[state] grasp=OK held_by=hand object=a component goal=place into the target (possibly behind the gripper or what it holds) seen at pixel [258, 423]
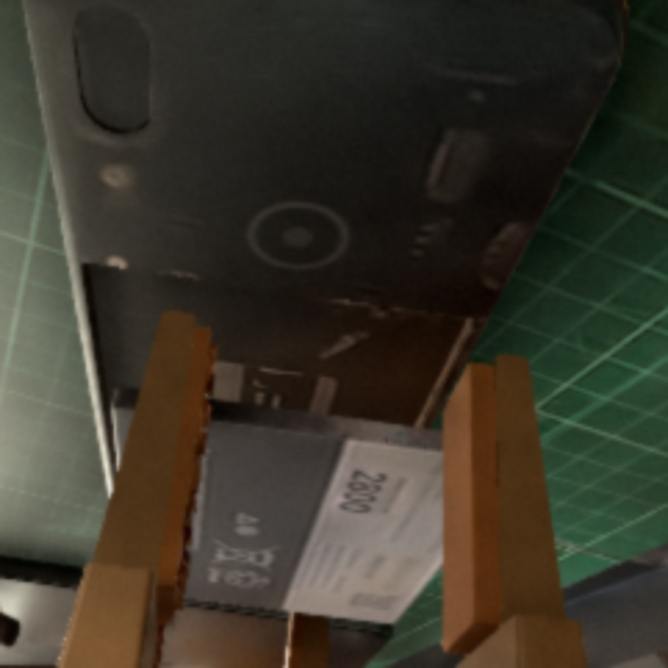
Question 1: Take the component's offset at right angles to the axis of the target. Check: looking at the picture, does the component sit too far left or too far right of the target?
Too far right
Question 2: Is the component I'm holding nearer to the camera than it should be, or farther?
It's nearer than it should be.
